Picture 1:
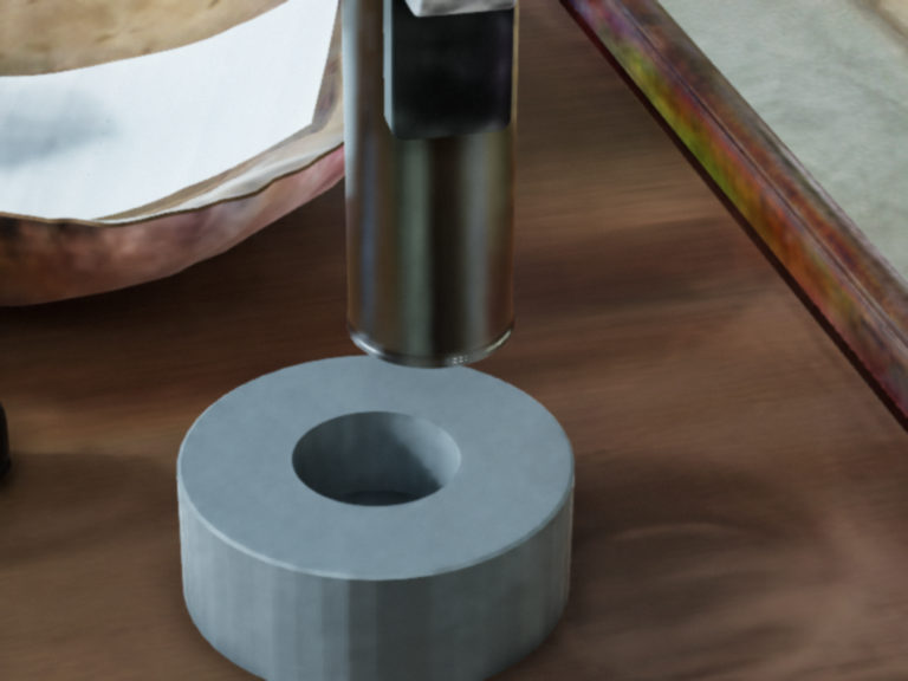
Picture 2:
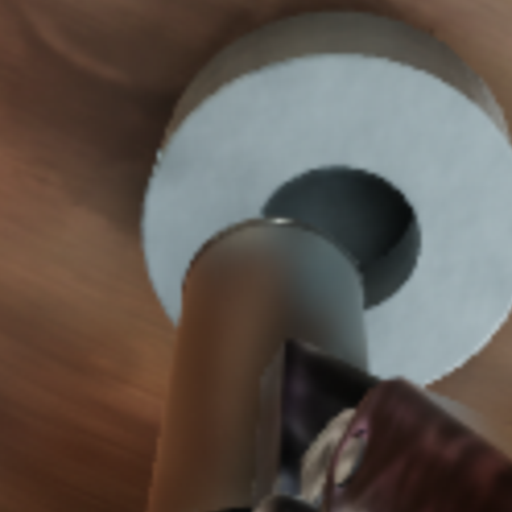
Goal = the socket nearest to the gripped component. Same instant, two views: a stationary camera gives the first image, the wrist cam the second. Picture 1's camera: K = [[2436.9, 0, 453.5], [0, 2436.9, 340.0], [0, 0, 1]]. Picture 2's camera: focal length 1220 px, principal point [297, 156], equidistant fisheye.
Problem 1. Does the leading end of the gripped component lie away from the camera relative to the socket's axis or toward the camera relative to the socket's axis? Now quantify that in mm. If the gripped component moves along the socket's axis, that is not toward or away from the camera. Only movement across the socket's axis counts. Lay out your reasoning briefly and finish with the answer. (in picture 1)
Picture 1: leading end at [430, 322], socket at [376, 457]
Picture 2: leading end at [273, 298], socket at [337, 242]
Let g be the gap along the axis, d the offset away from picture 1's camera, and s the offset to the right in picture 1
s ≈ 10.6 mm
In picture 1 it looks 26.2 mm out along the axis: 0.83 g + 0.56 d - 0.01 s = 26.2
In picture 2 it looks -11.4 mm across the axis (right is positive): -0.68 d - 0.73 s = -11.4
Solving: g = 28.1 mm, d = 5.4 mm
=> Away, 5.4 mm
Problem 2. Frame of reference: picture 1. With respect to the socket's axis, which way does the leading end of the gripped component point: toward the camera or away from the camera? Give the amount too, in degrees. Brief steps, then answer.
If it were straight, the gripped component would be seen about 59° from end-on
It's seen about 57° from end-on
Its back end leans 59 - 57 = 2° toward the camera, so its leading end points away from the camera
=> Away, 2°
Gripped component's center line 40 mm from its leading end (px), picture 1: [430, 142]
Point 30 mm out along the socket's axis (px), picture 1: [375, 328]
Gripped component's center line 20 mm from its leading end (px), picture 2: [271, 356]
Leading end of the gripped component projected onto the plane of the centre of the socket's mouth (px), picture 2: [280, 228]
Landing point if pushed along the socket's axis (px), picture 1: [429, 442]
